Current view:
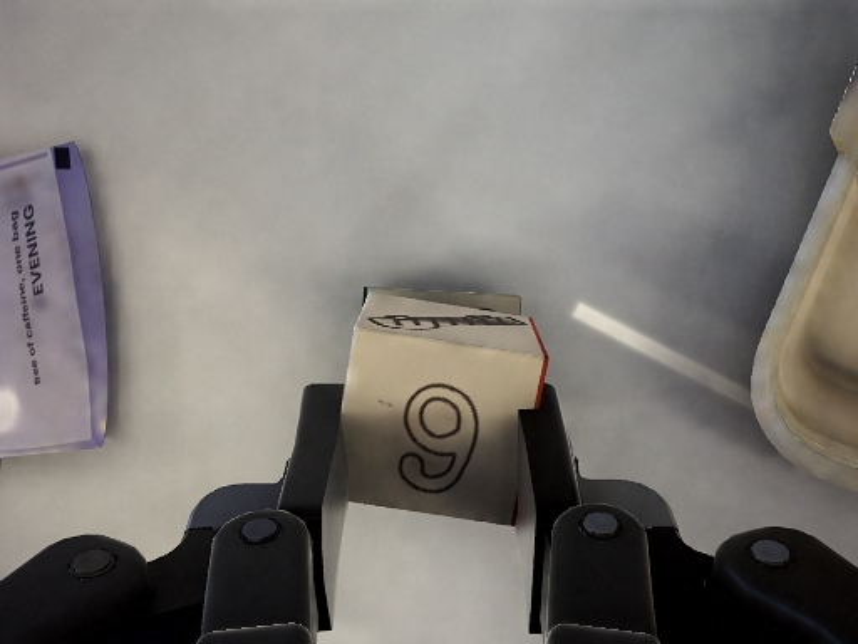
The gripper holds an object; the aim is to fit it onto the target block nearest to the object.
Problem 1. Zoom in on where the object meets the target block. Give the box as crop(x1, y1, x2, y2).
crop(290, 170, 620, 500)
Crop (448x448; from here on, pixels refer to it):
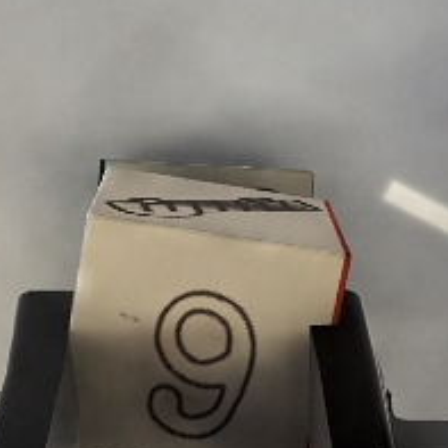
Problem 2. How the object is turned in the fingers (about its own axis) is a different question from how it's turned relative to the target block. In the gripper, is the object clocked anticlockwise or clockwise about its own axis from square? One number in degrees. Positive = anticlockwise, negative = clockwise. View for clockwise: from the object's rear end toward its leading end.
-9.6
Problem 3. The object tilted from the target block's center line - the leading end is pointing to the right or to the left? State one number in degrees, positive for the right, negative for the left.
-1.5
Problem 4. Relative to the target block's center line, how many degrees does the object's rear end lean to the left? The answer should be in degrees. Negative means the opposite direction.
-1.5
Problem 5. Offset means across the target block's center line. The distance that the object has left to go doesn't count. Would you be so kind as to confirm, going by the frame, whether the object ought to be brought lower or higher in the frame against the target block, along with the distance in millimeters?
Higher, 2 mm
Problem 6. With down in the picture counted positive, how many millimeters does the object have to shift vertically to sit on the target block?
-2 mm
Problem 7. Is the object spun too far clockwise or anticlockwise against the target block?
clockwise
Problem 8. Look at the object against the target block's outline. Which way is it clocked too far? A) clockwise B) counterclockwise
A
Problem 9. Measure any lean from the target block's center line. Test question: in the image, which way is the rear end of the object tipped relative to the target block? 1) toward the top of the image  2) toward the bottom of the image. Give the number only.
2
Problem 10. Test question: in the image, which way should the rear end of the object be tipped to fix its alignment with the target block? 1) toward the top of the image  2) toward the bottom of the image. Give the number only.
1
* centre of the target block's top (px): [200, 266]
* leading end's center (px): [200, 283]
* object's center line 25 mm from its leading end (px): [201, 340]
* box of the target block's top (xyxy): [86, 157, 315, 376]
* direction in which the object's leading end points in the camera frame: [0.00, -0.21, 0.98]
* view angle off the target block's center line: 3.8°
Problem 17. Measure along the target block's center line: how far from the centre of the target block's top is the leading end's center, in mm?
Can't tell exactly from nearly end-on: roughly 3 to 23 mm. A look from the side would settle it.
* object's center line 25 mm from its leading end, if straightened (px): [196, 300]
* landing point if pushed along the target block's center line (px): [201, 279]
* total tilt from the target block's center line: 11.3°
